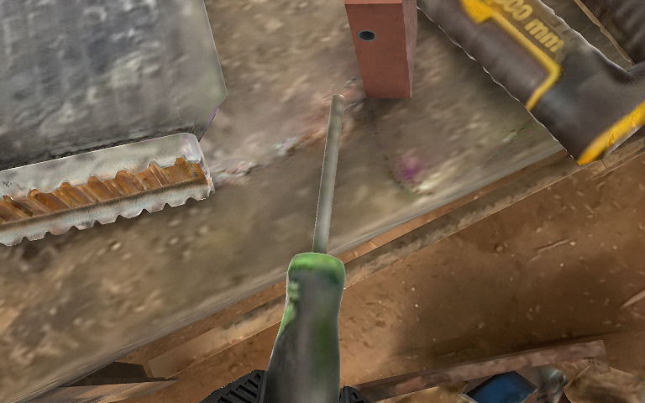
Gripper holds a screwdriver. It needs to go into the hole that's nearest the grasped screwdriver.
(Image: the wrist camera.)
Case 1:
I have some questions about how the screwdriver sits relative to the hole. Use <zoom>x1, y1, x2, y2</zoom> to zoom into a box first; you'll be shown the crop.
<zoom>250, 0, 440, 190</zoom>
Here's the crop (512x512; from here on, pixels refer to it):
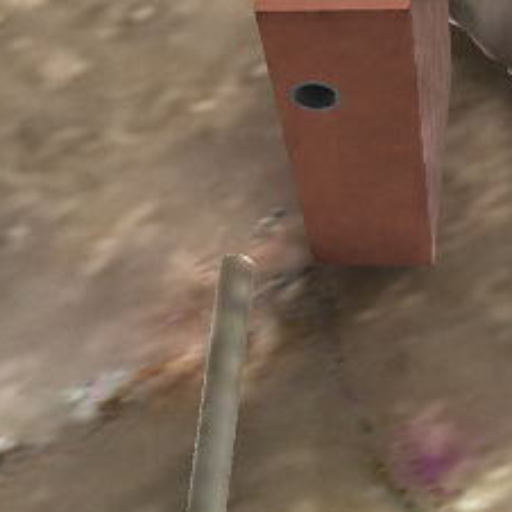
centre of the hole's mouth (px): (315, 96)
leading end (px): (238, 260)
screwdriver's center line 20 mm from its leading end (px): (220, 376)
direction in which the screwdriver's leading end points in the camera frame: [0.14, -0.94, 0.32]
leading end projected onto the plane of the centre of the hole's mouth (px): (258, 111)

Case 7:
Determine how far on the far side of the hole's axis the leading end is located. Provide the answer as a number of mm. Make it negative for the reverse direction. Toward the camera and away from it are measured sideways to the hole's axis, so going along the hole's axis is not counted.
6

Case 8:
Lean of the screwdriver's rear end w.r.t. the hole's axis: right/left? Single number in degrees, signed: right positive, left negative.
-1
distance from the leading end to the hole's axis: 10 mm
